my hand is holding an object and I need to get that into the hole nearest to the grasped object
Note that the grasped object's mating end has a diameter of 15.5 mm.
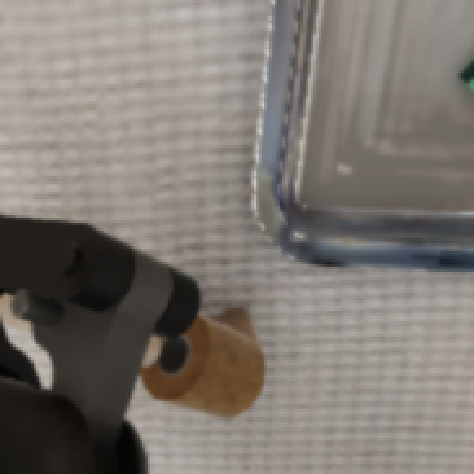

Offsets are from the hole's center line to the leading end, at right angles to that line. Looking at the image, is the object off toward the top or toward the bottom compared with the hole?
It's off toward the bottom of the image.
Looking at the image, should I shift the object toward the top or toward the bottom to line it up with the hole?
Shift it toward the top of the image.
